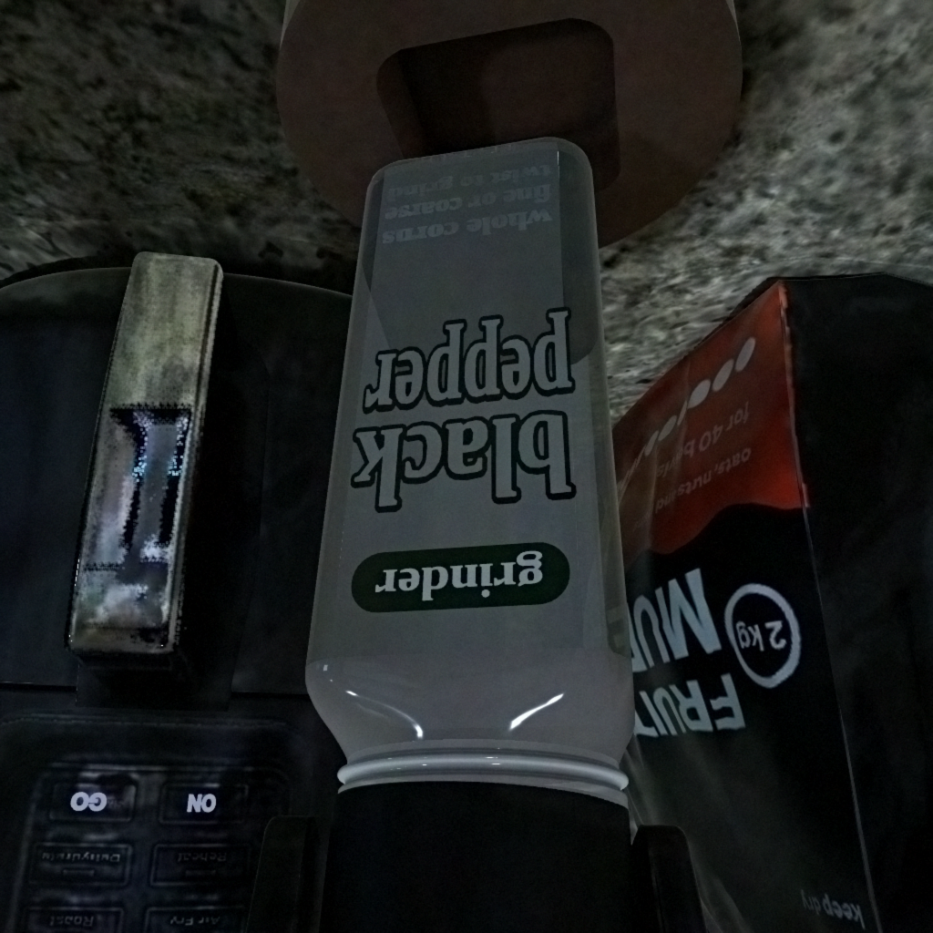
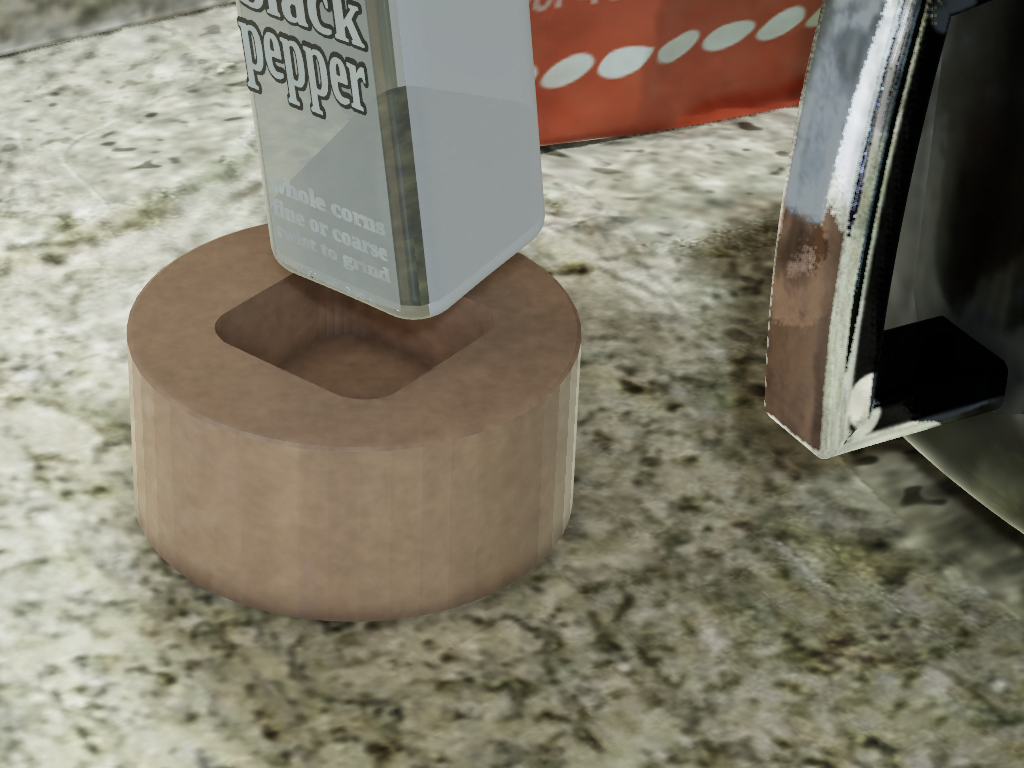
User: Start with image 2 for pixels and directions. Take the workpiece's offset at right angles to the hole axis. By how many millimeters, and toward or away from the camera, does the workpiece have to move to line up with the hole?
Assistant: 6.0 mm toward the camera.

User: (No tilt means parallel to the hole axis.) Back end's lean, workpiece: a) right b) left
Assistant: b

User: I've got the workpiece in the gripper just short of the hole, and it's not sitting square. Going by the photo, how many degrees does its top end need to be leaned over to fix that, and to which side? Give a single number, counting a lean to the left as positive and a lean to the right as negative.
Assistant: -6°

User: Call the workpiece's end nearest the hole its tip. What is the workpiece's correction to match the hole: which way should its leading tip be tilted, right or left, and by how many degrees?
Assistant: Left, 6 degrees

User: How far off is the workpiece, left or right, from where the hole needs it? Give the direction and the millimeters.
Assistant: 12.8 mm right

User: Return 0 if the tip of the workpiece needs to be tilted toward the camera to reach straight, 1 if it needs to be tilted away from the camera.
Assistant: 0

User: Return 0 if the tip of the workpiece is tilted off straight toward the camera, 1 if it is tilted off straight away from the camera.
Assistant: 1
